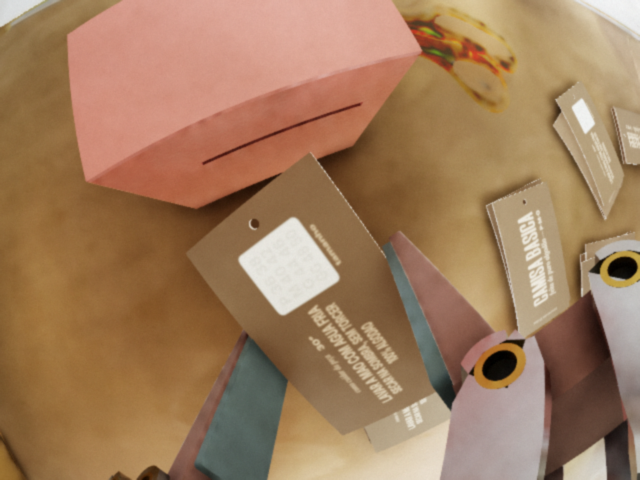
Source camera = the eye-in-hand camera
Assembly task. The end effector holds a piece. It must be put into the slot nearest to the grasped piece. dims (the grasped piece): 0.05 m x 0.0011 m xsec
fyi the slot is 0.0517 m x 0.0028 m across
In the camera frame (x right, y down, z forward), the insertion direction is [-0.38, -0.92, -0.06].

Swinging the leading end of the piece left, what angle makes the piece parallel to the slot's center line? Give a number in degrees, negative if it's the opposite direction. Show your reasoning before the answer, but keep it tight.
Leading end at (241, 205)
50 mm back along its center line: (342, 337)
If it were straight, that would be at (307, 359)
The difference has a component of 39.8 px right
At about 3.25 px/mm, that's 39.8 / 3.25 = 12.2 mm
Its tail end leans asin(12.2 / 50) = 14° that way, so its leading end points left
Answer: -14

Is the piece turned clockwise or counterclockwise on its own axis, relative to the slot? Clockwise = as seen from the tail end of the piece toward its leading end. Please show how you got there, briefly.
Across its leading end, its midline runs from (186, 252) to (310, 151)
Matched to the slot, that would run from (177, 256) to (311, 155)
So it's rolled about 16° counterclockwise
Answer: Counterclockwise

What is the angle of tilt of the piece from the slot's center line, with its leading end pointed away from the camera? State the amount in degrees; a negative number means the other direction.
-2

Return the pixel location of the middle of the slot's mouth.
(282, 130)

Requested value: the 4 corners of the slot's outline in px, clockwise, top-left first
(200, 163), (362, 101), (361, 105), (203, 165)

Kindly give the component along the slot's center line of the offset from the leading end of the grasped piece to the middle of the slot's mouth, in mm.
16.2 mm

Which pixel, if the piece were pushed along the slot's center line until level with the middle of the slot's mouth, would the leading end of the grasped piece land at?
(222, 155)

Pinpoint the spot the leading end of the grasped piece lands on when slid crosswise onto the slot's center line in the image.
(303, 180)

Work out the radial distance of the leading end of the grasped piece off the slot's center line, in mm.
19.2 mm
